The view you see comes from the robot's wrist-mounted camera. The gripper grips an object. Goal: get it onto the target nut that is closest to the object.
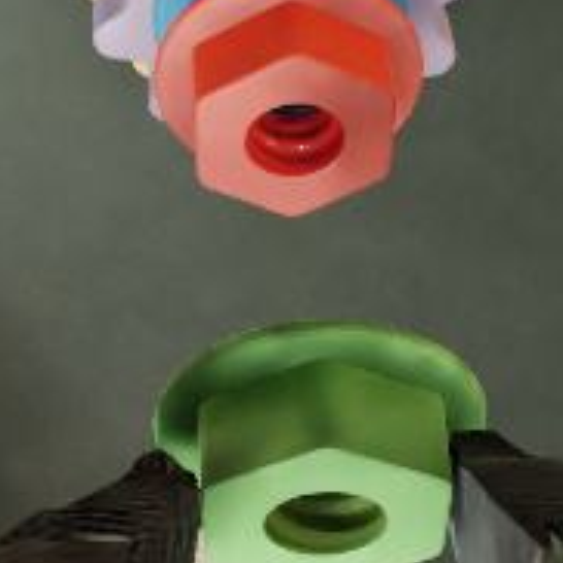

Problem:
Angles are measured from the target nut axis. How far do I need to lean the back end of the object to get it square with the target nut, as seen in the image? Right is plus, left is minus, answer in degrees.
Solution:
1.6°
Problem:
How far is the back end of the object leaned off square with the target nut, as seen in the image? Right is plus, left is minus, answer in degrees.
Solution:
-1.6°
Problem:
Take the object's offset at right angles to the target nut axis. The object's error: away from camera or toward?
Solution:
Away from the camera.
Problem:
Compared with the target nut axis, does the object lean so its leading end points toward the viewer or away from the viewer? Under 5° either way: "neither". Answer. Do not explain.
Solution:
neither
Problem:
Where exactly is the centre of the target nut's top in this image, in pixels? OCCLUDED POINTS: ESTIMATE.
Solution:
(294, 142)
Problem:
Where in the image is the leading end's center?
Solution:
(319, 414)
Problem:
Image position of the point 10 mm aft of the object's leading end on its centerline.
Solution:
(323, 498)
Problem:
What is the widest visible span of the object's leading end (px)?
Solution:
331
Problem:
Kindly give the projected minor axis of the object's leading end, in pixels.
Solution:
187
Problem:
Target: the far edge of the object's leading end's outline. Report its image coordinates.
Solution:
(327, 500)
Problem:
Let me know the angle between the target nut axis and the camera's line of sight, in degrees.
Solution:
44.5
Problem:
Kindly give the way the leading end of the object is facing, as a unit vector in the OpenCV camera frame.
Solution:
[-0.02, -0.73, 0.68]
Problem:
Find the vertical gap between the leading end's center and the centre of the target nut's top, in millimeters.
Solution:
39.0
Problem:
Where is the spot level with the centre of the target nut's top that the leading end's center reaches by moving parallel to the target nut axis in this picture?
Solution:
(294, 153)
